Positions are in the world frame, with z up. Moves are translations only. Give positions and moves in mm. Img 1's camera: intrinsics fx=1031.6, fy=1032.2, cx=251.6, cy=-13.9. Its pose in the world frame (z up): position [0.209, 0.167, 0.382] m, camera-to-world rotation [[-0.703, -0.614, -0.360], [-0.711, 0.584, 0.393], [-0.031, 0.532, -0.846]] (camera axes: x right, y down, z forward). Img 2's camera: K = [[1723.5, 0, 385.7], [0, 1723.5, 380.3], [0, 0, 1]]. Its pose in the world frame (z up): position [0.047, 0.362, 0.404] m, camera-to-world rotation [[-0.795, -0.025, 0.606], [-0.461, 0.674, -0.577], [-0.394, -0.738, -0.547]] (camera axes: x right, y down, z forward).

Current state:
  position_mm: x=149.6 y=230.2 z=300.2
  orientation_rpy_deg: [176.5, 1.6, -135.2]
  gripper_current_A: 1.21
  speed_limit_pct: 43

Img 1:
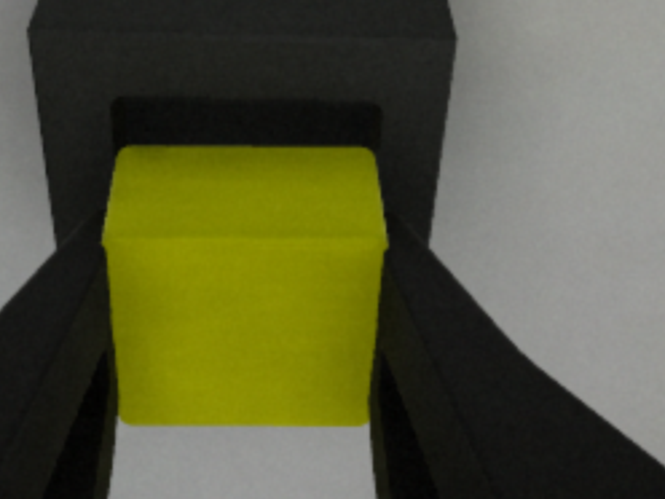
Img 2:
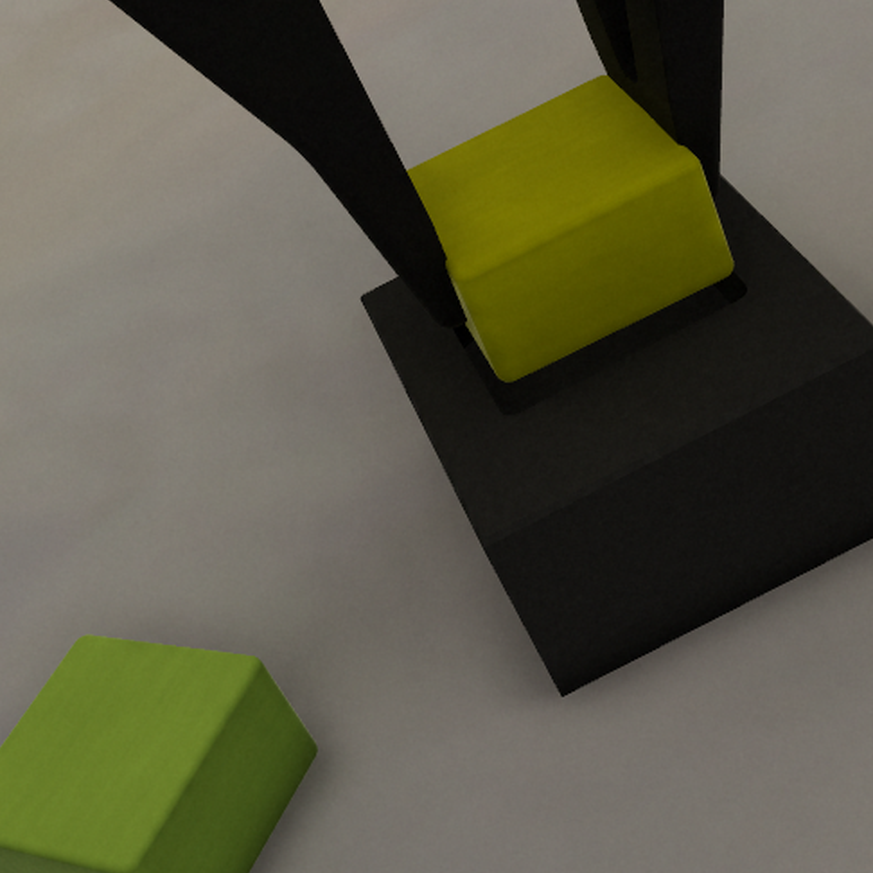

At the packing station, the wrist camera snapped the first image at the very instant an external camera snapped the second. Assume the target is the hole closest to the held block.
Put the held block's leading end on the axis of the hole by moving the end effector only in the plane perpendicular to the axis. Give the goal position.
x=151.3 y=228.8 z=300.2

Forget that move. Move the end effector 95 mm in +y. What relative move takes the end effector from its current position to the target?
x=0.0 y=95.0 z=0.0
